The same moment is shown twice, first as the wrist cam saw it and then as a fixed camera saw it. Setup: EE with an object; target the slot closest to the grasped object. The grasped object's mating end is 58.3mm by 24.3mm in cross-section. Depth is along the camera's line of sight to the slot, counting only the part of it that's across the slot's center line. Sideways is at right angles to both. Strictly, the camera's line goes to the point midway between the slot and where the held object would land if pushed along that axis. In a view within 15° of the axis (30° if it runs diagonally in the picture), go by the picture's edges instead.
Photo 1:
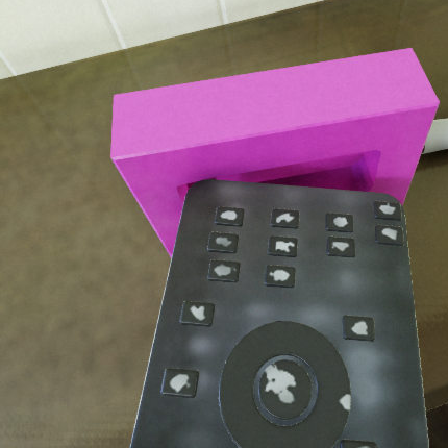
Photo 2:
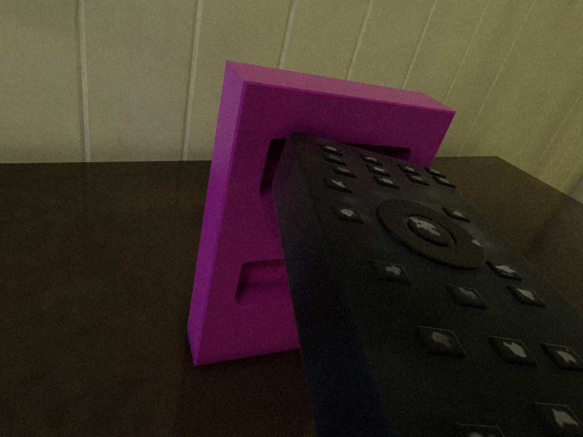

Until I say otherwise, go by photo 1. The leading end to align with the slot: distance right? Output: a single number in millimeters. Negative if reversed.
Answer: -2.4
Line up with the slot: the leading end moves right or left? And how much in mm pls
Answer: left, 2.4 mm
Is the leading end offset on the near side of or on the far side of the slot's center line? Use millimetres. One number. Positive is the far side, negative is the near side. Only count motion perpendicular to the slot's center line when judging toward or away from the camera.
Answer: -2.7
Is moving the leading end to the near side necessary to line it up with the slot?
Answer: no
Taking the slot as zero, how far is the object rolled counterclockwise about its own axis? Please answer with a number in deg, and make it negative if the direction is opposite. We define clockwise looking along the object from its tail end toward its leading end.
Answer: -5
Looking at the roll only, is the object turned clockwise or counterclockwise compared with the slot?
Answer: clockwise
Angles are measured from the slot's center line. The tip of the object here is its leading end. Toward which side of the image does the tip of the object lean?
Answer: Right
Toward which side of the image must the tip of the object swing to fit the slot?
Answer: Left
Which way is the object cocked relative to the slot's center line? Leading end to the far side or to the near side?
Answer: far side
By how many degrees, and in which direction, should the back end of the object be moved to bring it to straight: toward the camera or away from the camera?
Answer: 2°, away from the camera
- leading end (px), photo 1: [293, 204]
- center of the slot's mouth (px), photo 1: [282, 189]
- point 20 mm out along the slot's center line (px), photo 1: [295, 250]
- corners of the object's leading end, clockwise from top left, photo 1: [196, 175], [396, 191], [378, 229], [203, 215]
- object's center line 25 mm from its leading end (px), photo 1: [288, 289]
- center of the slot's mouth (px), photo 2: [338, 174]
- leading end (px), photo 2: [354, 177]
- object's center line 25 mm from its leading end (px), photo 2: [376, 215]
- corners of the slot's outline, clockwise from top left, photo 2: [271, 136], [413, 148], [389, 203], [256, 201]
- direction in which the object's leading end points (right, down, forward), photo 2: [-0.13, -0.54, 0.83]
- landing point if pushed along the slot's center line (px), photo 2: [345, 167]
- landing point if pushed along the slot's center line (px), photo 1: [289, 183]
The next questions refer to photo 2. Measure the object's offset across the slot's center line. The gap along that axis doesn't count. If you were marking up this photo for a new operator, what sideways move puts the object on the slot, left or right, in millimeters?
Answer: Left, 3.6 mm
